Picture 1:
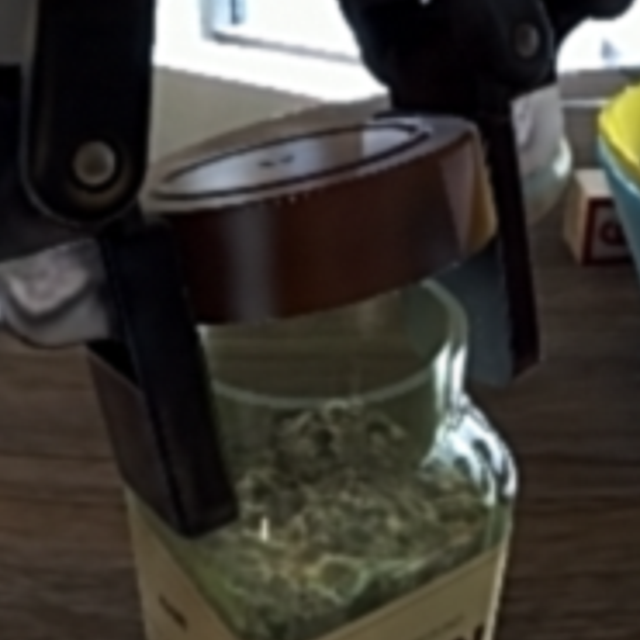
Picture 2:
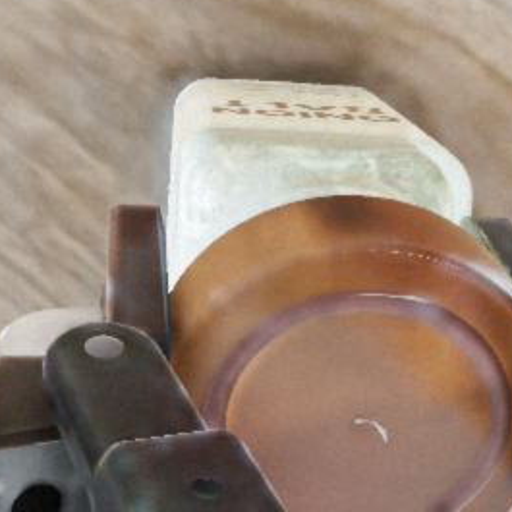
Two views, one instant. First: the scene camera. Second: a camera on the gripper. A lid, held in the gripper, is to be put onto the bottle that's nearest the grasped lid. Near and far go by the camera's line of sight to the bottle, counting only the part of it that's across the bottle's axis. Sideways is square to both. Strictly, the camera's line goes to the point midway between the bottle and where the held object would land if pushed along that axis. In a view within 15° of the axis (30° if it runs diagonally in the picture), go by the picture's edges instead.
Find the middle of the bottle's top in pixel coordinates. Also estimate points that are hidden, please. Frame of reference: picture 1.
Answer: (312, 320)

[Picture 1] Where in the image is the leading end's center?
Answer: (309, 256)

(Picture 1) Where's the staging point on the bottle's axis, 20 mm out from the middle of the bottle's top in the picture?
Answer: (310, 168)

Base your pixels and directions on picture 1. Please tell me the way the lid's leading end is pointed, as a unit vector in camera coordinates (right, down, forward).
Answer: [0.22, 0.97, 0.12]

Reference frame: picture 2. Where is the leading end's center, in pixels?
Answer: (338, 362)

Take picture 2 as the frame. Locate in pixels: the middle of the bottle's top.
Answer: (331, 334)

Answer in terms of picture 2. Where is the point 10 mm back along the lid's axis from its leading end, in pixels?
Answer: (353, 412)

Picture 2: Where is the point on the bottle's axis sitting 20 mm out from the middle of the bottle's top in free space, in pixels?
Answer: (353, 390)

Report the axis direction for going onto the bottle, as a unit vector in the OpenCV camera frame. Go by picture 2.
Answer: [0.07, -0.14, 0.99]

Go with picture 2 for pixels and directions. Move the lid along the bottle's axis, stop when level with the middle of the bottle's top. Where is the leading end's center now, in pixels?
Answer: (330, 339)

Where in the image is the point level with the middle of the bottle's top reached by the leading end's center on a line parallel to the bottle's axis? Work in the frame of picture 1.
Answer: (310, 318)

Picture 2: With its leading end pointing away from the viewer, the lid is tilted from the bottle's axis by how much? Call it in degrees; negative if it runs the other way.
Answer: -14.8

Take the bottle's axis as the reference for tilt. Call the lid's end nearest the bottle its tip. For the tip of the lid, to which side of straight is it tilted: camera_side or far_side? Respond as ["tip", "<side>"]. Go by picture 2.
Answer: ["tip", "camera_side"]

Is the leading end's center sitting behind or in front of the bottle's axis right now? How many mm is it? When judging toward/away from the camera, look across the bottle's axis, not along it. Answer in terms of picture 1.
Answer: 0.6 mm behind

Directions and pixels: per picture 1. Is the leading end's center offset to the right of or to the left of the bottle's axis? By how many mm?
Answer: 0.3 mm left
